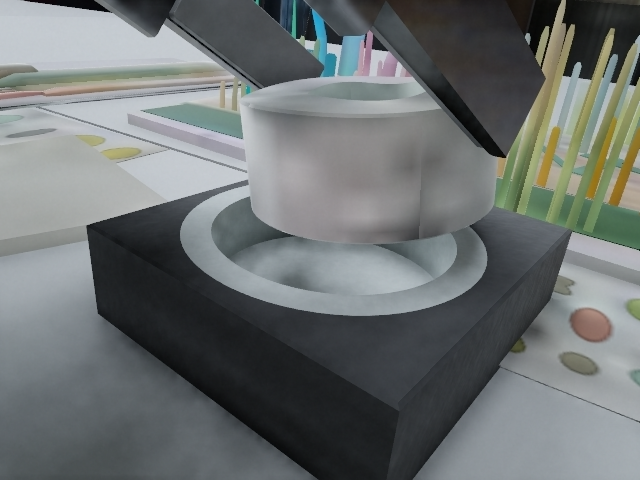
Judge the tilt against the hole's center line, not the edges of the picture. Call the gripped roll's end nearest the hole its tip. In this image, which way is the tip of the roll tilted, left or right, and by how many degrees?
Right, 7.7 degrees
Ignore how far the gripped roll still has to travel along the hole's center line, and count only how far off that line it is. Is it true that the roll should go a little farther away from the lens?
No
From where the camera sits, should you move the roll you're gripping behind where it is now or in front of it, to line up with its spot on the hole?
In front
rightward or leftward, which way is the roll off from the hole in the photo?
rightward
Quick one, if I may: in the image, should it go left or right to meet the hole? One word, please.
left
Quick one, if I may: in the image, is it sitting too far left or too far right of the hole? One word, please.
right
